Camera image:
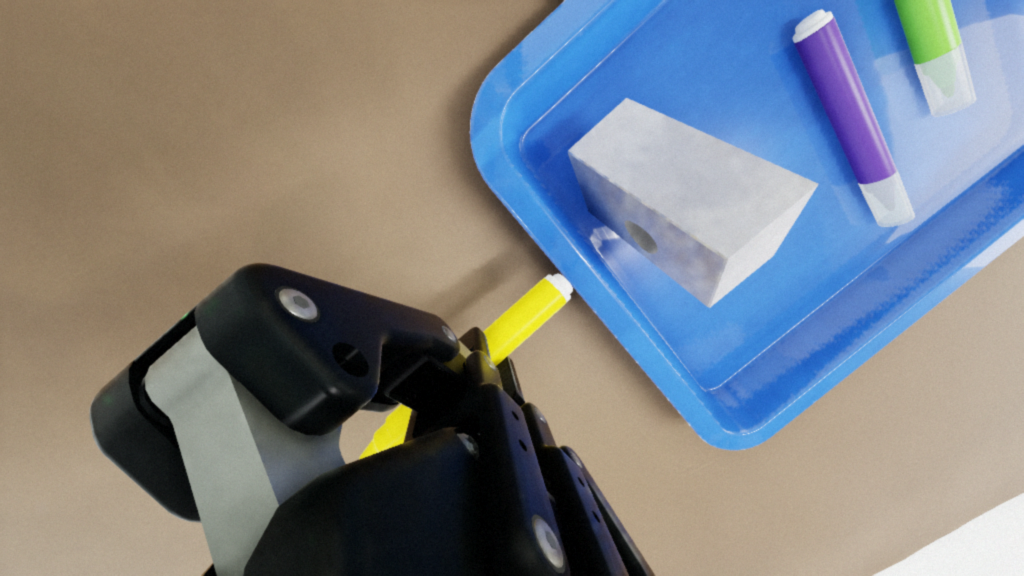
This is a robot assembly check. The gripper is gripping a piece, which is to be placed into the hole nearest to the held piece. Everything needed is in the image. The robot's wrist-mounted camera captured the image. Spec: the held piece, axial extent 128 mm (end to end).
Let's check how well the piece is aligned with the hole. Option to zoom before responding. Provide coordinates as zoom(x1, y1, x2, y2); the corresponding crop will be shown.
zoom(440, 140, 730, 430)
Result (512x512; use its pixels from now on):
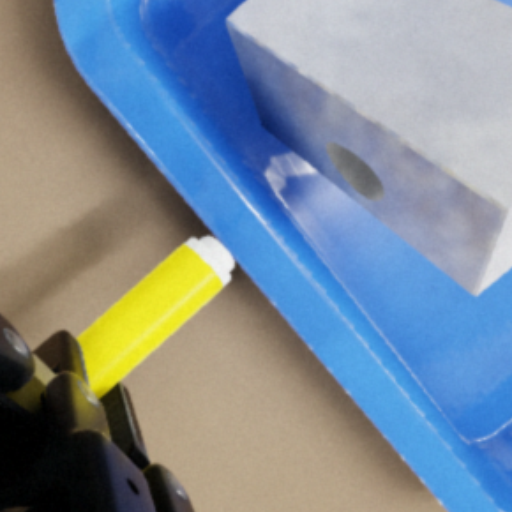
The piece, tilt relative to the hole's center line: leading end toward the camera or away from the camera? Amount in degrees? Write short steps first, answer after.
If it were straight, the piece would be seen about 86° from end-on
It's seen about 79° from end-on
Its back end leans 86 - 79 = 7° toward the camera, so its leading end points away from the camera
=> 7 degrees away
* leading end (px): (223, 249)
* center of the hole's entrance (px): (354, 172)
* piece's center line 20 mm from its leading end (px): (165, 300)
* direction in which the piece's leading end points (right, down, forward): [0.75, -0.66, 0.05]
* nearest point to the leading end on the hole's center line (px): (240, 269)
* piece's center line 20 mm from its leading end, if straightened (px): (164, 299)
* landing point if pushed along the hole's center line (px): (336, 151)
